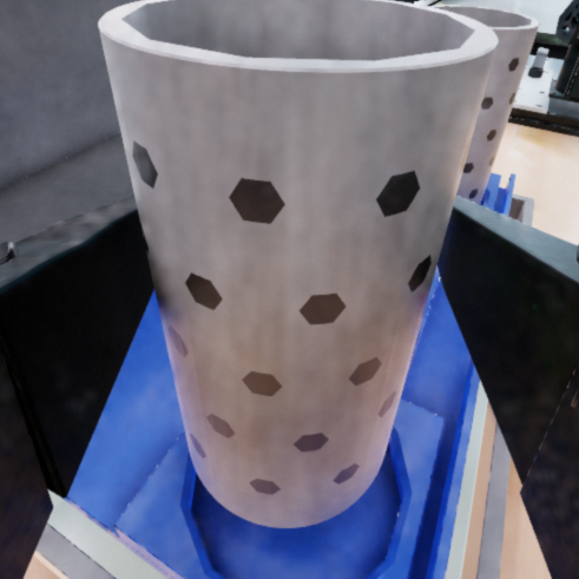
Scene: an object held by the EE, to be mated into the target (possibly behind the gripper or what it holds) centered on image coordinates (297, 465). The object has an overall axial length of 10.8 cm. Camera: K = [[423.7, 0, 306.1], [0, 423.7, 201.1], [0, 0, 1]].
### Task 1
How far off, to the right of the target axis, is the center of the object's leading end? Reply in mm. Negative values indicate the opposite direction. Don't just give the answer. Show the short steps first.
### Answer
Leading end at (289, 411), target at (297, 465)
Gap along the axis ≈ 16.3 mm
Pushed straight in, it lands at (288, 439)
Its miss has a component of 10.2 px to the left
Scale that way ≈ 3.24 px/mm
Offset = 10.2 / 3.24 = 3.1 mm
So: -3.1
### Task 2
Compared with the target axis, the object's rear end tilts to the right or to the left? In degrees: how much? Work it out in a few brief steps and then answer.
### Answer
Leading end at (289, 411)
50 mm back along its center line: (292, 287)
If it were straight, that would be at (292, 291)
The difference has a component of 0.1 px to the right
At about 4.37 px/mm, that's 0.1 / 4.37 = 0.0 mm
Its rear end leans asin(0.0 / 50) = 0° that way
So: 0 degrees
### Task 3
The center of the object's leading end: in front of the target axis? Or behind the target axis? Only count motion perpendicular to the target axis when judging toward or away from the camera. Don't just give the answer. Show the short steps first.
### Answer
Leading end at (289, 411), target at (297, 465)
Gap along the axis ≈ 16.3 mm
Pushed straight in, it lands at (288, 439)
Its miss has a component of 25.9 px away from the viewer
Scale that way ≈ 3.41 px/mm
Offset = 25.9 / 3.41 = 7.6 mm
So: Behind
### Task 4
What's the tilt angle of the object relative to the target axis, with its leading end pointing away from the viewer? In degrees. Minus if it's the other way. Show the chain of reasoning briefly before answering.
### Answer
Leading end at (289, 411)
50 mm back along its center line: (292, 287)
If it were straight, that would be at (292, 291)
The difference has a component of 3.5 px away from the viewer
At about 3.21 px/mm, that's 3.5 / 3.21 = 1.1 mm
Its rear end leans asin(1.1 / 50) = 1° that way, so its leading end points toward the viewer
So: -1
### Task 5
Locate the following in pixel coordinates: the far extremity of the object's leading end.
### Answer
(293, 332)
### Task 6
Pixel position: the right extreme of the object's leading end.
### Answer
(387, 415)
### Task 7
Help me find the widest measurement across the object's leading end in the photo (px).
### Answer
201
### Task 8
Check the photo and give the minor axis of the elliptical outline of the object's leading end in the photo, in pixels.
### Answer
195
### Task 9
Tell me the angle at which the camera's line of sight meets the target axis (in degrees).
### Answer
24
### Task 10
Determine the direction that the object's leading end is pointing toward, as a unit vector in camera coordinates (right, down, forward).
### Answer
[-0.04, 0.84, 0.54]
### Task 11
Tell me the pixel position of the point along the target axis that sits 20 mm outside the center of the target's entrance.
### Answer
(299, 431)
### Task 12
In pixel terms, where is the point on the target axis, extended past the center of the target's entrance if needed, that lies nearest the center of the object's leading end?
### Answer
(298, 438)
